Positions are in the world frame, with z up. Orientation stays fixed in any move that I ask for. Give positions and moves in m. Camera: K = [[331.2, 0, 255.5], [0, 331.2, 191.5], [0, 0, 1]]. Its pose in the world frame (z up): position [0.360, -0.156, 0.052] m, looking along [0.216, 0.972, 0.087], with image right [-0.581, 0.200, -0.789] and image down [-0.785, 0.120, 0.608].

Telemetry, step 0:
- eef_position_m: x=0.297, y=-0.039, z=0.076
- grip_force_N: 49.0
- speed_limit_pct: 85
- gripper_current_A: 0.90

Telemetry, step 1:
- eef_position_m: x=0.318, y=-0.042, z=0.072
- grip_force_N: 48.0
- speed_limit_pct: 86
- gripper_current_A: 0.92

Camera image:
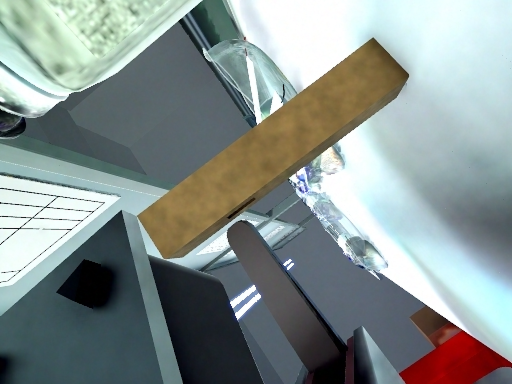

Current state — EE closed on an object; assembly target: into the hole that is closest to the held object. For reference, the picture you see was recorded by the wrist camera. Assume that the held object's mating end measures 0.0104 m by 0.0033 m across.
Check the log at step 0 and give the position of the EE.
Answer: x=0.297, y=-0.039, z=0.076
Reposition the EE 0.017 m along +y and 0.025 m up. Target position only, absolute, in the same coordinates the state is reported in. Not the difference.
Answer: x=0.318, y=-0.025, z=0.097
